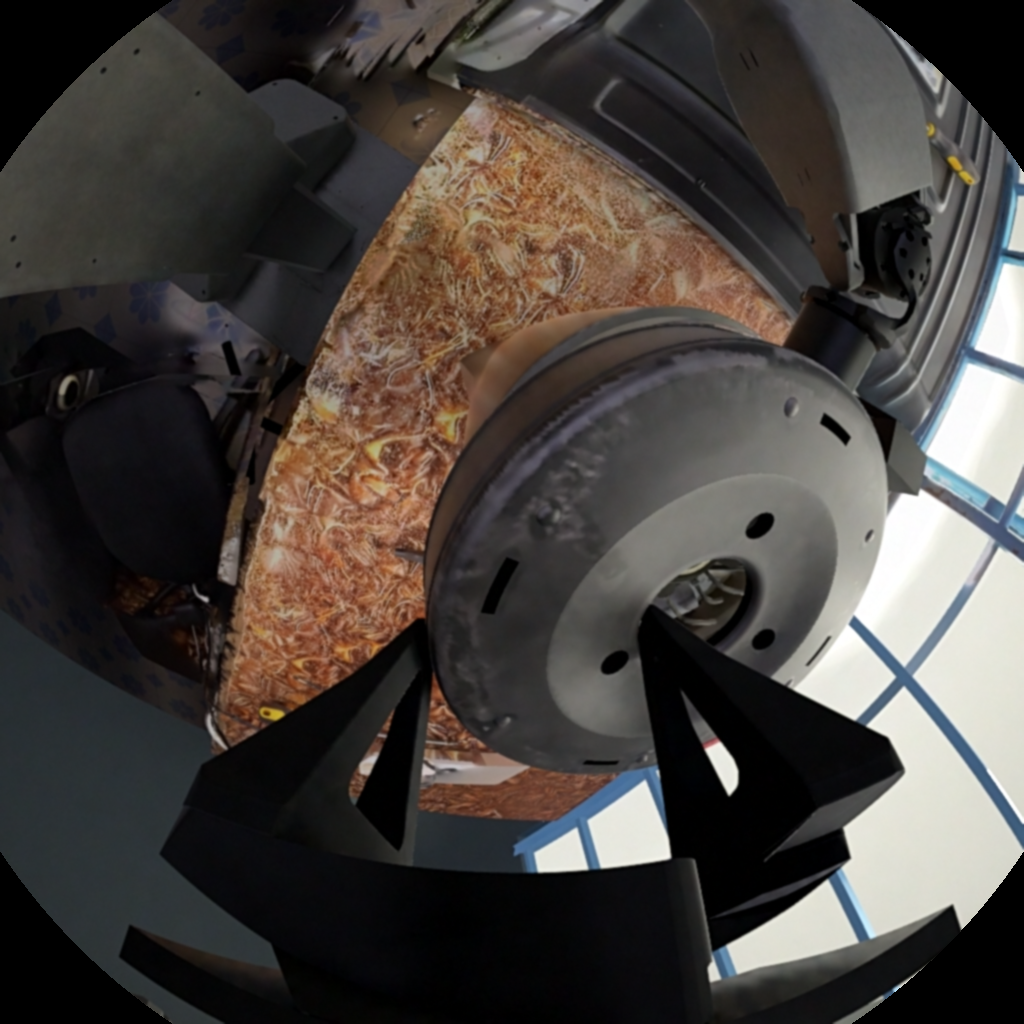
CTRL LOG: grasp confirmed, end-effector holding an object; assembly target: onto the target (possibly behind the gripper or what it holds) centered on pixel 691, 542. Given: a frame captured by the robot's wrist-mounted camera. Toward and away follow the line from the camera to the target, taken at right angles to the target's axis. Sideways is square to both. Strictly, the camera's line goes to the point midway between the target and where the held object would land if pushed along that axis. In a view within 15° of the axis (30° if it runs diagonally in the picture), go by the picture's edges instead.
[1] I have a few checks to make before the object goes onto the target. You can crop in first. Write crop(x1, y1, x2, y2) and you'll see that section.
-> crop(310, 180, 940, 810)
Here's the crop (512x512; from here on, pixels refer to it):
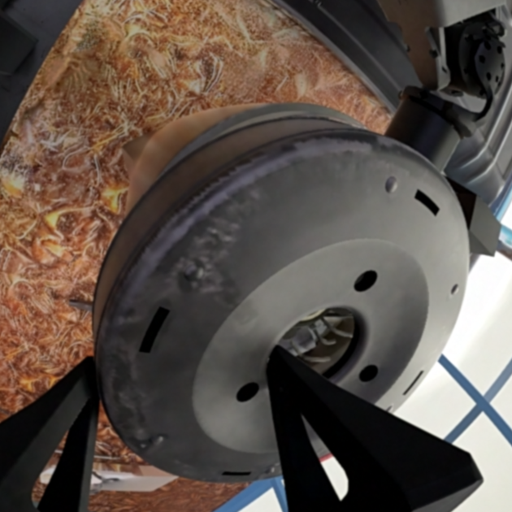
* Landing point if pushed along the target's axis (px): (284,310)
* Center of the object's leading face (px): (291,320)
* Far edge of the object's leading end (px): (352,391)
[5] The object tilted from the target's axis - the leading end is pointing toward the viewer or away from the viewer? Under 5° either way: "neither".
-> neither
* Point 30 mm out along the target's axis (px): (348,338)
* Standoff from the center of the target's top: 7 mm
